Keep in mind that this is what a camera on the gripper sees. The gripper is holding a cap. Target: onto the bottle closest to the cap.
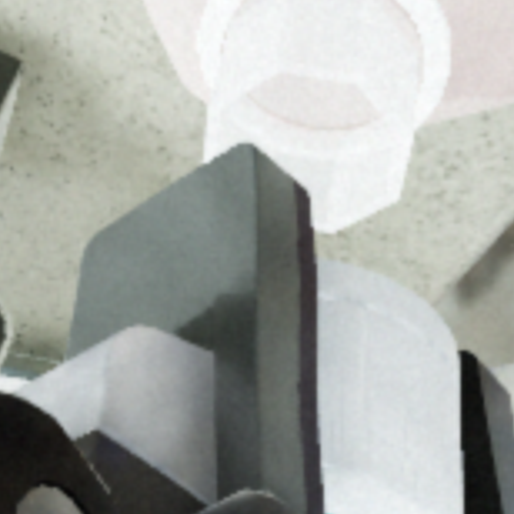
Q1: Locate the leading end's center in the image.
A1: [297, 361]

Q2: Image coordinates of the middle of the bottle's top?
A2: [305, 152]

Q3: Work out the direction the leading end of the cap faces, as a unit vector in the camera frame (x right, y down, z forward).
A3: [0.10, -0.70, 0.71]

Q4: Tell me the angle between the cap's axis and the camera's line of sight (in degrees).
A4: 53°

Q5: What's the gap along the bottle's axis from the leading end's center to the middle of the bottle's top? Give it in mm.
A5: 29.0 mm

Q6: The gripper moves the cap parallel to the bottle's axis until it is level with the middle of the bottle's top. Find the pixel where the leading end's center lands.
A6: [320, 178]

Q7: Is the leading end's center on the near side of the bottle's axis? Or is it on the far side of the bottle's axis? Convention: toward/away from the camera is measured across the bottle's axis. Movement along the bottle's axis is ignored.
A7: Far side

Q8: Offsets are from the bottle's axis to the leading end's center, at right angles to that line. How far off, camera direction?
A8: 3.5 mm too far from the camera.

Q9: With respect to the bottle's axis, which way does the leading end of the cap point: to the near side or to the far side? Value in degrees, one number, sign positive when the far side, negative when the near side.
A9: -5

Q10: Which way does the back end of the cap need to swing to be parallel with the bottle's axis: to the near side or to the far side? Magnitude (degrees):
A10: Near side, 5°
